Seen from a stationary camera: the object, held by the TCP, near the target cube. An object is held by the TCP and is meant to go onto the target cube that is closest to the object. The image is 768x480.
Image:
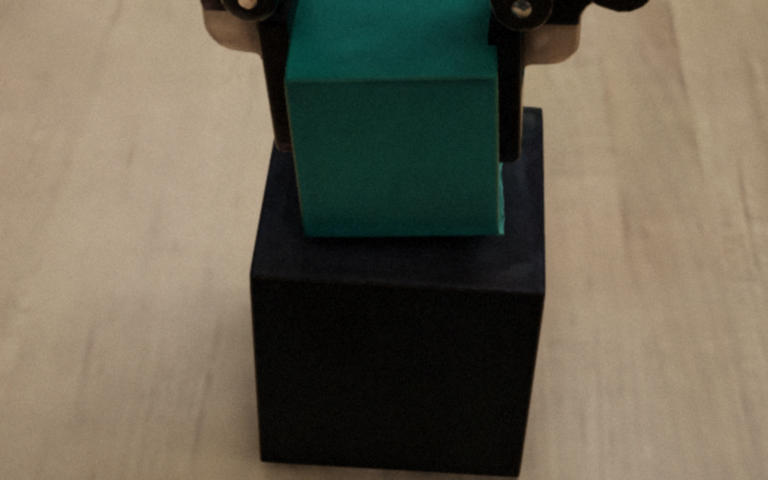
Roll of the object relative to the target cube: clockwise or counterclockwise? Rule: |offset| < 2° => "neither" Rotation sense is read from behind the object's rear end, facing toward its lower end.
neither

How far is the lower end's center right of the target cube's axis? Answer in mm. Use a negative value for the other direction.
0.5

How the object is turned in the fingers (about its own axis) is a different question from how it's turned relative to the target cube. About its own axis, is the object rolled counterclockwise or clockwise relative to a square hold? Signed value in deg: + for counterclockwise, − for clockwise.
5

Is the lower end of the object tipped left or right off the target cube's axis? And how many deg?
Right, 5°

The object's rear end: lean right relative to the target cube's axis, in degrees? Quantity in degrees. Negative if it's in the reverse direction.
-5

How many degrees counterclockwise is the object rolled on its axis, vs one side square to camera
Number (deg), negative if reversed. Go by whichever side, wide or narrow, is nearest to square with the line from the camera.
-4

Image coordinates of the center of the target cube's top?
(405, 185)

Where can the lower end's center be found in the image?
(407, 172)

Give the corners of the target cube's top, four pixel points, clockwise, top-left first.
(281, 90), (543, 106), (547, 294), (247, 275)

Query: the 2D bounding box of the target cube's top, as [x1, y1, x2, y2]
[247, 90, 547, 294]

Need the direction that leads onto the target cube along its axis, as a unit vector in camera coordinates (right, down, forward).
[-0.02, 0.72, 0.69]

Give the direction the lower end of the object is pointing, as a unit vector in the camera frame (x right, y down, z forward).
[0.06, 0.72, 0.69]

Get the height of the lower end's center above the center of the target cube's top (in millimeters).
3.5 mm

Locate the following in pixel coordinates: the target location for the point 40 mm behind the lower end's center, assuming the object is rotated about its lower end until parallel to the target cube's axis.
(413, 33)

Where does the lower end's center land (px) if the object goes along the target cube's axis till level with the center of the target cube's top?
(407, 184)
